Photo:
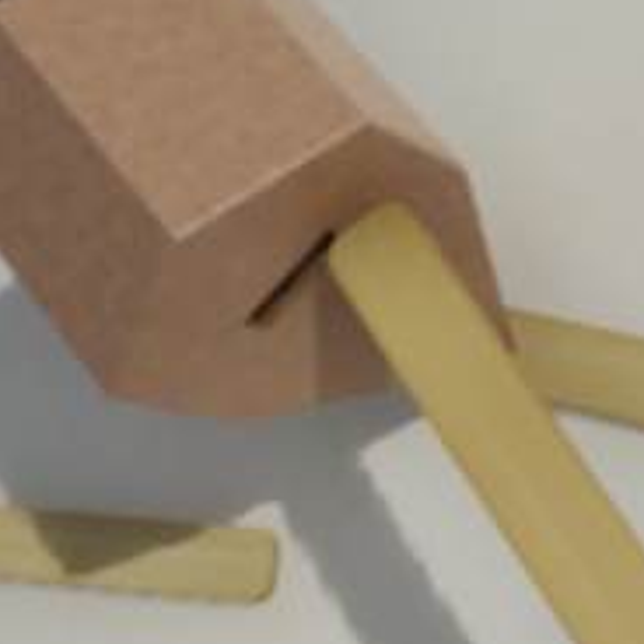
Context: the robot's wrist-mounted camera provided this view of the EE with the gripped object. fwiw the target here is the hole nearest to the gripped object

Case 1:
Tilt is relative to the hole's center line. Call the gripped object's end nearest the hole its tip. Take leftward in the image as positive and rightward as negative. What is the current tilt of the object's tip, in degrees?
-6°
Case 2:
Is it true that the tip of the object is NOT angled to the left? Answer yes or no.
yes
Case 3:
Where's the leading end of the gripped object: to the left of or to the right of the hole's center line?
Right
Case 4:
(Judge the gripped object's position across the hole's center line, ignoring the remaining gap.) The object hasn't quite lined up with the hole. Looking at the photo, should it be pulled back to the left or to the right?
It should be pulled back to the left.
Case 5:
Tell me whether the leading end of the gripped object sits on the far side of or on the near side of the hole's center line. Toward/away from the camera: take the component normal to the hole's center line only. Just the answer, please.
Near side
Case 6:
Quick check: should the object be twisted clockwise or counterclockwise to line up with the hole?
counterclockwise
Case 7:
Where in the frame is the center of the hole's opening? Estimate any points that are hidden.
(296, 282)
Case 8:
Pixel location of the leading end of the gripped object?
(361, 224)
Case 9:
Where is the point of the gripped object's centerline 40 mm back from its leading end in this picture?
(586, 561)
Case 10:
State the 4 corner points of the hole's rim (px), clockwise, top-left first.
(327, 231), (350, 240), (266, 331), (241, 324)
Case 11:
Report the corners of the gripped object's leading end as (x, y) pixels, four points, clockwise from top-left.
(319, 249), (396, 194), (402, 201), (326, 255)
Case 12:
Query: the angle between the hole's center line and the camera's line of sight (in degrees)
61°
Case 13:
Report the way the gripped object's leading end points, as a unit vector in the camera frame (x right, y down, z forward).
[-0.54, -0.72, 0.44]
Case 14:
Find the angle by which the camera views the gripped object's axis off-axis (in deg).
61°
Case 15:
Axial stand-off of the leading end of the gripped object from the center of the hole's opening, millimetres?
1 mm
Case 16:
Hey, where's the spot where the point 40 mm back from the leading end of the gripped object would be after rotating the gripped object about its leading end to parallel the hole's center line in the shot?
(628, 531)
